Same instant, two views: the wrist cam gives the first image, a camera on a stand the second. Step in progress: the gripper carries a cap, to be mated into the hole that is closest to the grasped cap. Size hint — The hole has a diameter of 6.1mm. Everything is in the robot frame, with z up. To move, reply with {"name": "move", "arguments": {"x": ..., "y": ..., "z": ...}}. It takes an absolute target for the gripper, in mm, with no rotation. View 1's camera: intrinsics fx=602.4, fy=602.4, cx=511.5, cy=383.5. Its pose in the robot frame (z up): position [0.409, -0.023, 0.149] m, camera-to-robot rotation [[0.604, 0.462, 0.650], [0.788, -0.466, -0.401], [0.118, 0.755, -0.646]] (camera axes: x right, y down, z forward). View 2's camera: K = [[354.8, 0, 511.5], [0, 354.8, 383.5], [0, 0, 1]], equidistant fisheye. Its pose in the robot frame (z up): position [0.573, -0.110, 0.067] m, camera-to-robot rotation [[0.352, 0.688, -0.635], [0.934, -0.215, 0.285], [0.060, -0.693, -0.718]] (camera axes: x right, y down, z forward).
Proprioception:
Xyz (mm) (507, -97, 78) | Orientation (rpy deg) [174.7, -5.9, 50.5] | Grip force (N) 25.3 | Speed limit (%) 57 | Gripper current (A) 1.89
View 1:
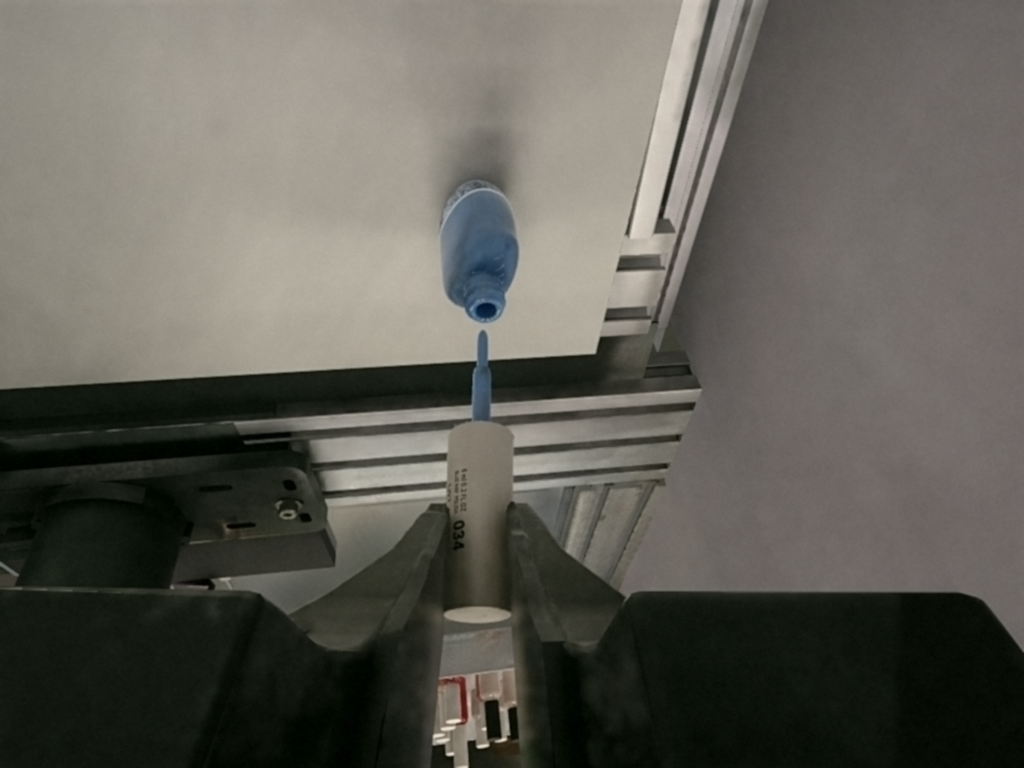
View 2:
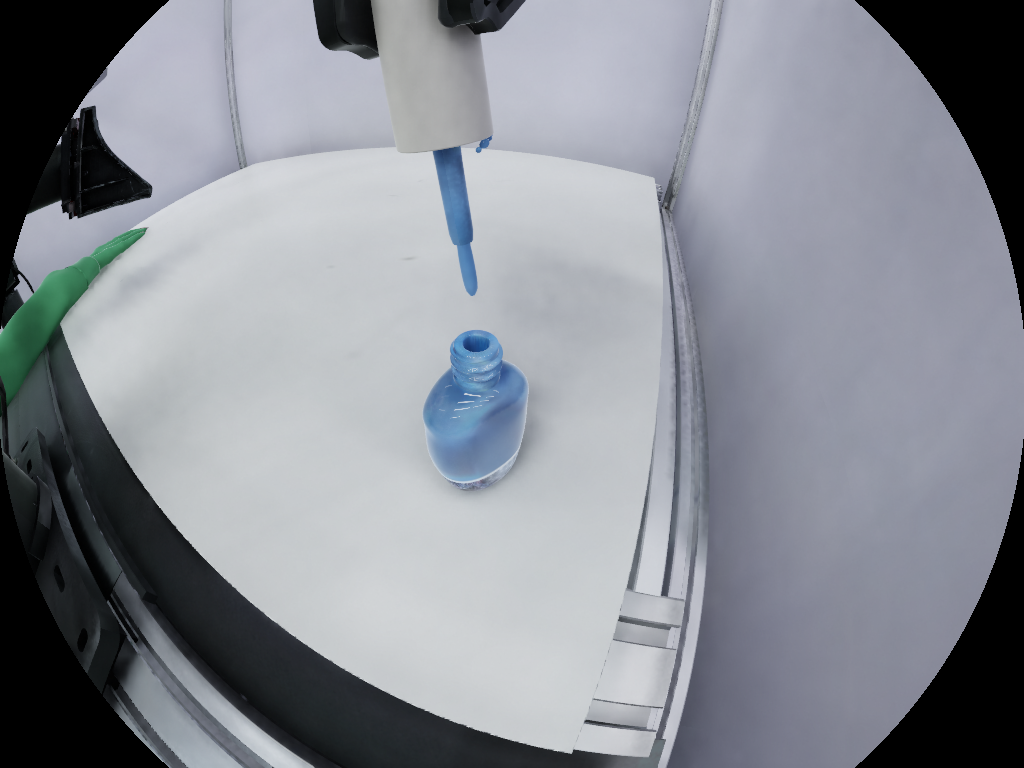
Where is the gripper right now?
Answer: (507, -97, 78)
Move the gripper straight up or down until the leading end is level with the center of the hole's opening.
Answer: {"name": "move", "arguments": {"x": 507, "y": -97, "z": 67}}
